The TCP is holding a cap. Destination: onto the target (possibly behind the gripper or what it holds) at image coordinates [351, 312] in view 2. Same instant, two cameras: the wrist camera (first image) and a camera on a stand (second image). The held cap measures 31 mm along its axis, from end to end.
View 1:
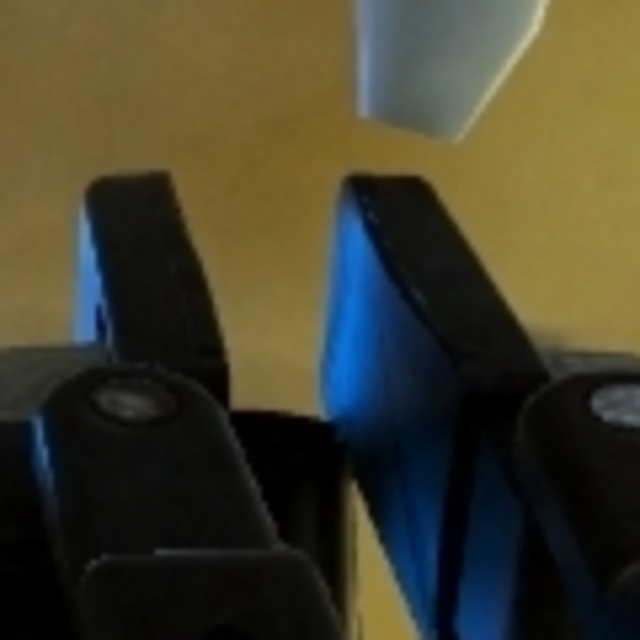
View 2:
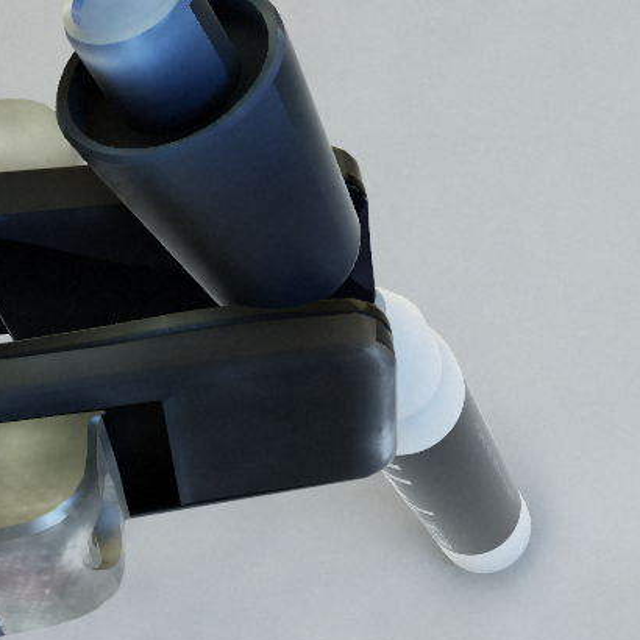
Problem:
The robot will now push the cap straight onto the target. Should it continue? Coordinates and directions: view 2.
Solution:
Not yet. Tilt the cap's tail end 6.4 degrees right and 12.6 degrees down in the image, pivoting on its leading end. Move the cap 5 mm up in the image. Then guide it straight on.
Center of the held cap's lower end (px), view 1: (253, 428)
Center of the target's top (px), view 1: (408, 128)
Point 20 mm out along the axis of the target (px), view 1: (335, 366)
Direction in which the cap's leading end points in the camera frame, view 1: [0.02, -1.00, -0.09]
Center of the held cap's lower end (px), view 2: (284, 254)
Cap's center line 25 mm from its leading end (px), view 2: (158, 52)
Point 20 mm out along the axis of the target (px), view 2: (303, 234)
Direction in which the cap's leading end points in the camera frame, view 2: [0.22, 0.48, 0.85]
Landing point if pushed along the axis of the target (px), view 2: (352, 355)
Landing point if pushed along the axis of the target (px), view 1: (349, 113)
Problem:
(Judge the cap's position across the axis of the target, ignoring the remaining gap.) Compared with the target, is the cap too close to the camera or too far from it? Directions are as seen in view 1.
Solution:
Too close
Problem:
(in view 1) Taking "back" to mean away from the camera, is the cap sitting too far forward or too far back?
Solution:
too far forward
